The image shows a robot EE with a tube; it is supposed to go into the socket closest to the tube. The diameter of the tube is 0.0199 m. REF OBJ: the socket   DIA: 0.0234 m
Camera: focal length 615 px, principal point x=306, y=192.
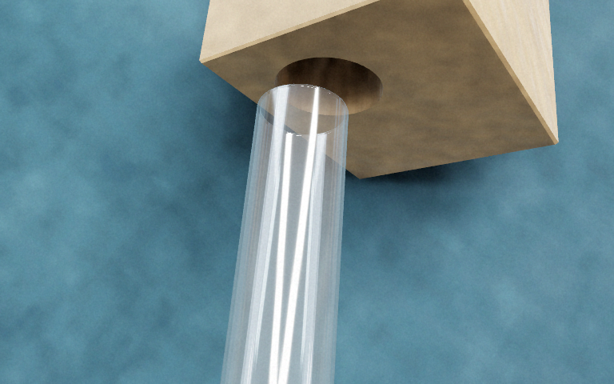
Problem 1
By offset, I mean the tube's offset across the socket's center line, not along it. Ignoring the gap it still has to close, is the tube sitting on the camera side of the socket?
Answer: No
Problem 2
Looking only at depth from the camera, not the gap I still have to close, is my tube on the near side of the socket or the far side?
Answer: It's on the far side.
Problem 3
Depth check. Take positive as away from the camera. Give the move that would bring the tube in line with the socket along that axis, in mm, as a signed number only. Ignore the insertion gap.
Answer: -4
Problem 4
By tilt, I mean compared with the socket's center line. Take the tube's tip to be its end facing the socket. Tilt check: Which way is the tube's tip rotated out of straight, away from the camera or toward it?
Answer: The tip is rotated 5.0° away from the camera.
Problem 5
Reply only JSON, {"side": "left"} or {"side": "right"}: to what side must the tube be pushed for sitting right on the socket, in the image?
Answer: {"side": "right"}
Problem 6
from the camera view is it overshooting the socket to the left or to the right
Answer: to the left
